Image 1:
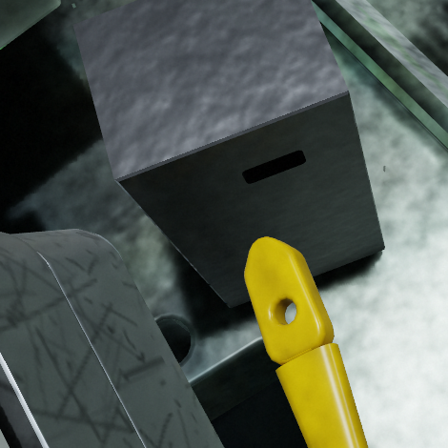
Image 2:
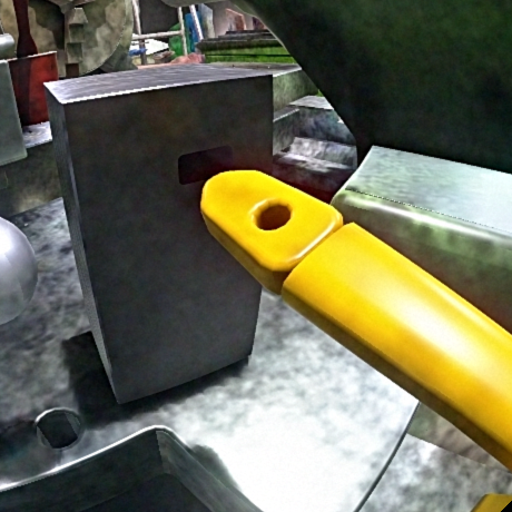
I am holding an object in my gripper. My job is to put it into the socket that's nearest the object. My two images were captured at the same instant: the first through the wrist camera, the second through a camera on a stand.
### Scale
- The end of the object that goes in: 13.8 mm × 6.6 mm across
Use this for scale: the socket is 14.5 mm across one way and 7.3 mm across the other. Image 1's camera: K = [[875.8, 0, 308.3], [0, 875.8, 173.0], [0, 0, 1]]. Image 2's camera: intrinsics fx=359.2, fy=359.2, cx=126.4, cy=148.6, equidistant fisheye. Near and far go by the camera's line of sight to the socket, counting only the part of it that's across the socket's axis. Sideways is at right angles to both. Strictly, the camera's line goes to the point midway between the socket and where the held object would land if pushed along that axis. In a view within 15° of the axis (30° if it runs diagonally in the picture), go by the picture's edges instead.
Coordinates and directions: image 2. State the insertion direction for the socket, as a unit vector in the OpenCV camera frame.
[-0.30, -0.26, 0.92]
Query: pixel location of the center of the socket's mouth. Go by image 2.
(206, 164)
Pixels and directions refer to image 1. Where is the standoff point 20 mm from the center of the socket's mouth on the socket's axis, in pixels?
(302, 245)
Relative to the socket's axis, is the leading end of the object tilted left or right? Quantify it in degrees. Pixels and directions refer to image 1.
1° left
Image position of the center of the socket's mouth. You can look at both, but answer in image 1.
(274, 167)
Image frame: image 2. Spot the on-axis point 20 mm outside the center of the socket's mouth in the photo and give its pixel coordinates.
(257, 196)
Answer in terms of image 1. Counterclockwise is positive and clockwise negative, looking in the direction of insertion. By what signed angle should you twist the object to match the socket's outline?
-19°
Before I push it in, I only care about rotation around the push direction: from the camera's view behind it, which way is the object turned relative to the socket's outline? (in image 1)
Counterclockwise
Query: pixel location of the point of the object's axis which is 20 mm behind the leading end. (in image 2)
(287, 238)
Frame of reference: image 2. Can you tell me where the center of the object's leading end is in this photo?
(215, 188)
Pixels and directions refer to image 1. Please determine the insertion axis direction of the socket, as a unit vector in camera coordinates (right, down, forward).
[-0.32, -0.84, 0.43]
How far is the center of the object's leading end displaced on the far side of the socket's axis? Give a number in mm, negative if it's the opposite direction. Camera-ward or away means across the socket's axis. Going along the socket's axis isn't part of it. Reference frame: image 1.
-1.7
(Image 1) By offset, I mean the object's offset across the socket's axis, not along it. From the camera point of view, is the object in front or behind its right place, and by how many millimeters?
In front, 1.7 mm
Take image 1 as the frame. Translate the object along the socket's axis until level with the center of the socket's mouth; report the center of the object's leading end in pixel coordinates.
(242, 174)
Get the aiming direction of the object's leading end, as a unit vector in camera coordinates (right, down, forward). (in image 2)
[-0.31, -0.27, 0.91]
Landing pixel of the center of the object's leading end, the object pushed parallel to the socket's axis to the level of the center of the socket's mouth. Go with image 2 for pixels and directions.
(177, 162)
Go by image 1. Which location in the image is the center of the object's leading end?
(264, 240)
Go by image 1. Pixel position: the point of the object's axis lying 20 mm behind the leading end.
(295, 325)
